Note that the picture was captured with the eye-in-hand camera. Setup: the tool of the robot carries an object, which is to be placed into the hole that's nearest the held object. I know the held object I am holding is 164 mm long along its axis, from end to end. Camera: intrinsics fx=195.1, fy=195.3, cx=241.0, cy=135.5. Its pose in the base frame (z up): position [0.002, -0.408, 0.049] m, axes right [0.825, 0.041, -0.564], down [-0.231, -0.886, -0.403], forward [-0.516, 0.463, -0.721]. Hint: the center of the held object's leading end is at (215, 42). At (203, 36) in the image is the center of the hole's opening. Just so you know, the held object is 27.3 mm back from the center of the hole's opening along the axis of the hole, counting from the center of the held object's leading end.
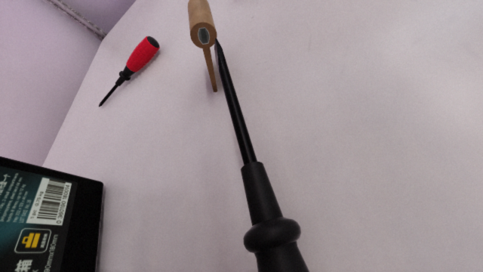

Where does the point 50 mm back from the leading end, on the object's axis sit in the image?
(239, 124)
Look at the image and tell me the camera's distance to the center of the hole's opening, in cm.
13.6 cm
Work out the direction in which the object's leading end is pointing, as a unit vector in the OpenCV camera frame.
[-0.24, -0.83, 0.50]
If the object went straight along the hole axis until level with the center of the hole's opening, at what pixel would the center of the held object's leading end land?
(209, 19)
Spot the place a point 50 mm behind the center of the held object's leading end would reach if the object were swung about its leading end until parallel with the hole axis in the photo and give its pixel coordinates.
(233, 115)
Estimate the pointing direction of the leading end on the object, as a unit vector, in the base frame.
[-0.26, 0.96, 0.11]
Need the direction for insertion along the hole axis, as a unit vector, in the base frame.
[-0.29, 0.96, 0.00]
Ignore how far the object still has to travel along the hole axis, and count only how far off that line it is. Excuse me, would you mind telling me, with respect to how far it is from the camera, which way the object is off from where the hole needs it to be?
Too near the camera
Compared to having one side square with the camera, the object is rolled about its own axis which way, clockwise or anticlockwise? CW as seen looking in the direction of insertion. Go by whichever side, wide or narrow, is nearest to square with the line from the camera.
Clockwise
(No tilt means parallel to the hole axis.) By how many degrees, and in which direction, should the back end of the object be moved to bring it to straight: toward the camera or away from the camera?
6°, toward the camera
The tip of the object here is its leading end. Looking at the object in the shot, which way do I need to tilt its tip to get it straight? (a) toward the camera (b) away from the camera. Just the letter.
b
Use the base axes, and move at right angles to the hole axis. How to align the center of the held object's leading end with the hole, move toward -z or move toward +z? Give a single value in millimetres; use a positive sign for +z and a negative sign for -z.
-5
